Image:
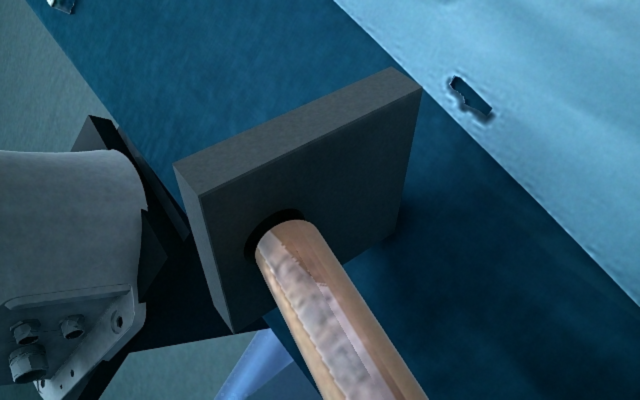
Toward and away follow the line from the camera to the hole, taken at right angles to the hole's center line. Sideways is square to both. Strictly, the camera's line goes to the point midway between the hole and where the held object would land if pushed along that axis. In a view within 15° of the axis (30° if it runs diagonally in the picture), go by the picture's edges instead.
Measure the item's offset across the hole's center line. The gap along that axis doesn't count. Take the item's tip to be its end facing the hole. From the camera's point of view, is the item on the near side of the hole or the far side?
The far side.

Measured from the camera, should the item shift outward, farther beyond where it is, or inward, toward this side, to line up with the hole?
Inward

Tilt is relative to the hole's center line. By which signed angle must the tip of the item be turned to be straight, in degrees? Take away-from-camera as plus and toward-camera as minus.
-9°

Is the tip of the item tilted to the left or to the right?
The tip is tilted to the right.

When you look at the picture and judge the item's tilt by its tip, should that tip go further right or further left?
The tip should go further left.

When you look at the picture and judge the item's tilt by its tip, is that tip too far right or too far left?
The tip is too far right.

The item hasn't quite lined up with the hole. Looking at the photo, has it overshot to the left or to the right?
It has overshot to the right.

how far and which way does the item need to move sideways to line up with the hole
1.5 mm left

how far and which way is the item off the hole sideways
1.5 mm right
